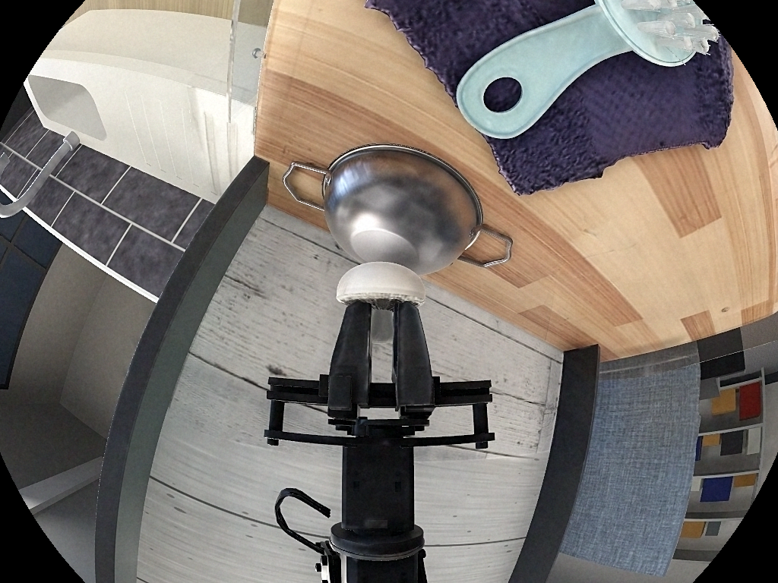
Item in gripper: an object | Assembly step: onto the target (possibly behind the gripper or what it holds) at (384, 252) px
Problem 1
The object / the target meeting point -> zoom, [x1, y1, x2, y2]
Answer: [290, 150, 490, 350]
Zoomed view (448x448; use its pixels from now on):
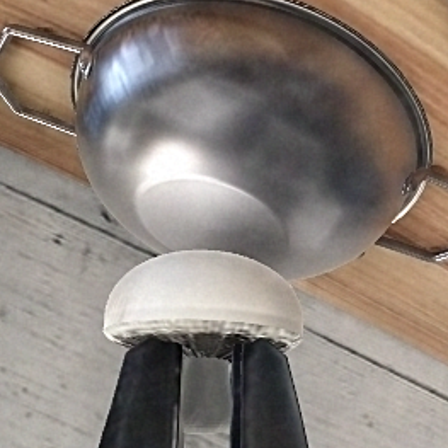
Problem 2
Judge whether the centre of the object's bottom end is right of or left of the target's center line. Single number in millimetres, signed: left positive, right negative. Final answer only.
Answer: -1.8
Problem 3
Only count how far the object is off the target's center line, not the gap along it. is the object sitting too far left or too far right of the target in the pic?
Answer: too far right
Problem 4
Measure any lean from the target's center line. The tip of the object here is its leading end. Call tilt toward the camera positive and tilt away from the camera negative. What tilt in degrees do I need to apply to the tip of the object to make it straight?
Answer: -12°
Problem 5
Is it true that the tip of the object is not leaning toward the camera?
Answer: No
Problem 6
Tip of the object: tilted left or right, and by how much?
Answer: Left by 15°
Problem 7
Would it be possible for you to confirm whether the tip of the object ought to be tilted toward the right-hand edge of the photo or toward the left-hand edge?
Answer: It ought to be tilted toward the right-hand edge.
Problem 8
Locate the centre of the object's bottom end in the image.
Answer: x=208, y=260
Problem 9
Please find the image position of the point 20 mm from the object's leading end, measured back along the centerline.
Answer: x=203, y=345
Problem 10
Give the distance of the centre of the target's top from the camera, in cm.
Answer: 15.6 cm
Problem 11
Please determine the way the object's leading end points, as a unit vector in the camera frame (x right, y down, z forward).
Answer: [0.05, -0.98, 0.19]
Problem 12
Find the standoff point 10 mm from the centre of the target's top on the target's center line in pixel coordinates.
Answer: x=198, y=264
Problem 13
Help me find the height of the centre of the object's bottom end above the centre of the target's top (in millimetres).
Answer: 8.2
